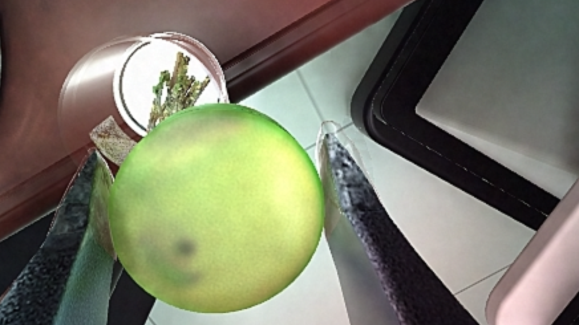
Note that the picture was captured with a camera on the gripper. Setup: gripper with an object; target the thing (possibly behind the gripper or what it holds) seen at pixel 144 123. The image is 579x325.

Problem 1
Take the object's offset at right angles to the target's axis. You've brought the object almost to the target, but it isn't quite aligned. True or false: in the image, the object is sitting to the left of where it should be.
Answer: False
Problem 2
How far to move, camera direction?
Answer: 13.1 mm toward the camera.
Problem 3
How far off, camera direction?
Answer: 13.1 mm too far from the camera.
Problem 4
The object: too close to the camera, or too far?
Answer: Too far
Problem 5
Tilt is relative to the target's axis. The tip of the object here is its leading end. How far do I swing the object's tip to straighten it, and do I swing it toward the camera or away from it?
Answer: 4°, toward the camera
